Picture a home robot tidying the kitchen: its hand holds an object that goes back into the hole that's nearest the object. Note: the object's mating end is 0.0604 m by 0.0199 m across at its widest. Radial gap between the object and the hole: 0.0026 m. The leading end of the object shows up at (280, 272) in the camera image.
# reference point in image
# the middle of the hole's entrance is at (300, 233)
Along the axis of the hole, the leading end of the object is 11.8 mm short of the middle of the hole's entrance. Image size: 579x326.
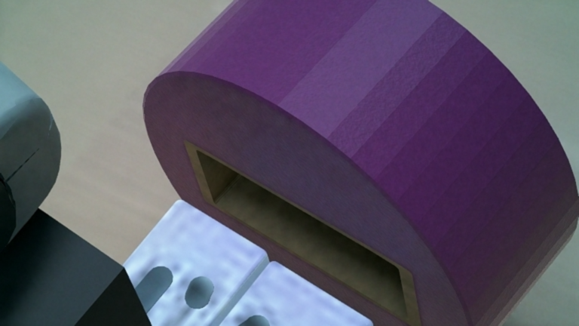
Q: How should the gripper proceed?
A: Swing the object's rear end 3° left and 5° closer to the camera, pivoting on its leading end. Roll it 7° counterclockwise, as seen from its rear end. Shift the object 2.9 mm left. Then push it straight in.
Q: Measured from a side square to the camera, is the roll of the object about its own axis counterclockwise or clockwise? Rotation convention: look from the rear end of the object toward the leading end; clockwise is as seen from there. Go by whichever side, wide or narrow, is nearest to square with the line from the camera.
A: Counterclockwise
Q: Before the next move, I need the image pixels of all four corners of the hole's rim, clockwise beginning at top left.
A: (195, 147), (398, 267), (408, 321), (214, 204)
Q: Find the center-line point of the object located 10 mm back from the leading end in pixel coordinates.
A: (256, 303)
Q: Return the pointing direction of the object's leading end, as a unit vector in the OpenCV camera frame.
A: [0.60, -0.73, 0.31]
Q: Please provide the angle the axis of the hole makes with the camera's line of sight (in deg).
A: 69°
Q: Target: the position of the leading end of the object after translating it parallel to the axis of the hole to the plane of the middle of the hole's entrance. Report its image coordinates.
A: (310, 239)
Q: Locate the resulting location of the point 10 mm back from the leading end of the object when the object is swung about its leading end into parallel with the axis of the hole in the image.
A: (255, 301)
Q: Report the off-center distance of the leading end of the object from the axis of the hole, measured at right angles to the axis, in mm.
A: 3.3 mm
